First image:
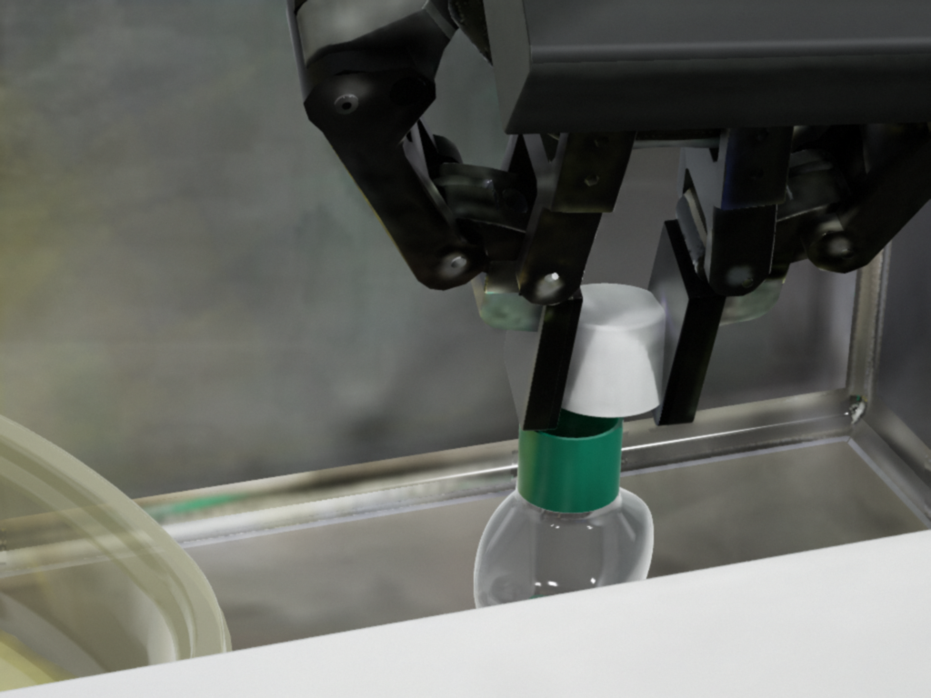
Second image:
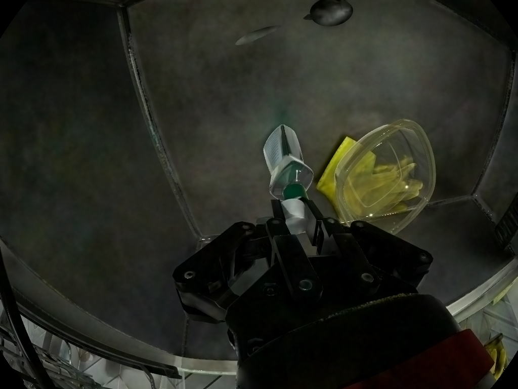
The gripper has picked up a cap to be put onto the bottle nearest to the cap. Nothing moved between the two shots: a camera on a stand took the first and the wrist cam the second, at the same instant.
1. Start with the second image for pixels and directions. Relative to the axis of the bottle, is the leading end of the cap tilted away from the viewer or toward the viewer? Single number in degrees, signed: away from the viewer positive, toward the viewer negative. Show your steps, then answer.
If it were straight, the cap would be seen about 45° from end-on
It's seen about 49° from end-on
Its back end leans 49 - 45 = 4° away from the viewer, so its leading end points toward the viewer
Answer: -4
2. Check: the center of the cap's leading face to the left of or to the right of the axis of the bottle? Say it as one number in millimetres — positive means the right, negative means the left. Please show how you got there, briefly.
Leading end at [290, 208], bottle at [297, 205]
Gap along the axis ≈ 4.4 mm
Pushed straight on, it lands at [290, 204]
Its miss has a component of 7.3 px to the left
Scale that way ≈ 1.21 px/mm
Offset = 7.3 / 1.21 = 6.0 mm
Answer: -6.0
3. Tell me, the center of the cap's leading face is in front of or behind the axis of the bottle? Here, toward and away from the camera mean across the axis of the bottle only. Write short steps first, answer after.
The second image: leading end at [290, 208], bottle at [297, 205]
The first image: leading end at [605, 393], bottle at [571, 414]
Let g be the gap along the axis, d the offset away from the second image's camera, and s the offset to the right in the second image
s ≈ -6.0 mm
In the second image it looks 1.2 mm out along the axis: 0.7 g + 0.72 d + 0.02 s = 1.2
In the first image it looks 6.4 mm across the axis (right is positive): -0.55 d - 0.84 s = 6.4
Solving: g = 4.4 mm, d = -2.5 mm
Answer: In front
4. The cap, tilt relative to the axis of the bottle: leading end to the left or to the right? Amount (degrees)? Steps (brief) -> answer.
Leading end at [290, 208]
10 mm back along its center line: [292, 218]
If it were straight, that would be at [293, 217]
The difference has a component of 0.4 px to the left
At about 1.29 px/mm, that's 0.4 / 1.29 = 0.3 mm
Its back end leans asin(0.3 / 10) = 2° that way, so its leading end points to the right
Answer: 2° right
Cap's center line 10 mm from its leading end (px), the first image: [607, 345]
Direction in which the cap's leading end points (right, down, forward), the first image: [-0.02, 0.92, 0.40]
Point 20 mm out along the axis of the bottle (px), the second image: [302, 222]
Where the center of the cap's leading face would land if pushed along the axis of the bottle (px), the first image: [604, 413]
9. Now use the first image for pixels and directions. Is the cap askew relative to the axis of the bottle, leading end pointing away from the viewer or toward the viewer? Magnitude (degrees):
4° toward
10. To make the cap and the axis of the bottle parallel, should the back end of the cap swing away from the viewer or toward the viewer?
Toward
